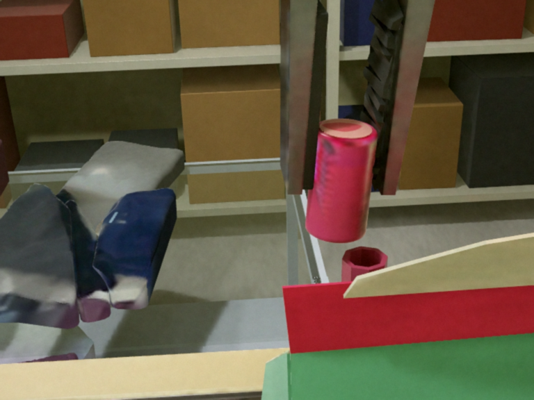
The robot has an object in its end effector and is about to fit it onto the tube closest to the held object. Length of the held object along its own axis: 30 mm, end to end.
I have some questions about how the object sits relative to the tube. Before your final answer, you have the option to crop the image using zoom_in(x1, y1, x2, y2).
zoom_in(230, 90, 450, 310)
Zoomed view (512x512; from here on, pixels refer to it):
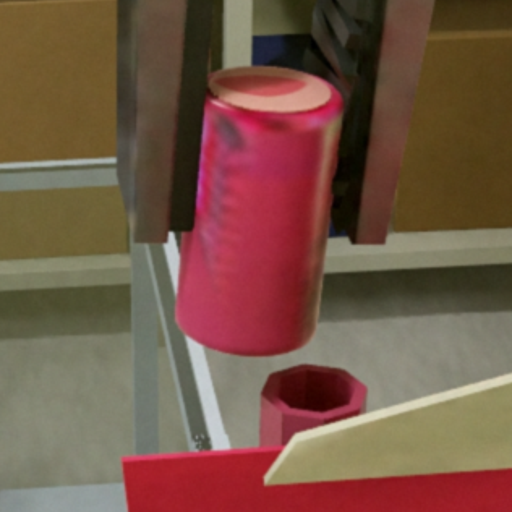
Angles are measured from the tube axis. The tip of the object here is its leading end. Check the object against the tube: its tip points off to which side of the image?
Left
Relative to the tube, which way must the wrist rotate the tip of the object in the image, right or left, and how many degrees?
Right, 4 degrees
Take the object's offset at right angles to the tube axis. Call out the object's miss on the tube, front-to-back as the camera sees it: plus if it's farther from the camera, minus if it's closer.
+2 mm
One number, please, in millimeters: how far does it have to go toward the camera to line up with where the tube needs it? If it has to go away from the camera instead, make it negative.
+2 mm
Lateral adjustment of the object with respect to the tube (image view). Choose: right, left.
Right
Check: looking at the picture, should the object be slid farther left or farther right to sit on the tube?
Farther right
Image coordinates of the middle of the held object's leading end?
(245, 324)
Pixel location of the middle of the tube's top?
(313, 390)
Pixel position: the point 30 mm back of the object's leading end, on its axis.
(269, 89)
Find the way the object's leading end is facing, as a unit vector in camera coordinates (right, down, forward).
[-0.05, 0.89, 0.44]
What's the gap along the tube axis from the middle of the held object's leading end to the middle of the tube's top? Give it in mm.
8 mm
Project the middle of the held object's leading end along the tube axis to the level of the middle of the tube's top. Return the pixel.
(244, 379)
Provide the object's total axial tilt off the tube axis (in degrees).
4 degrees
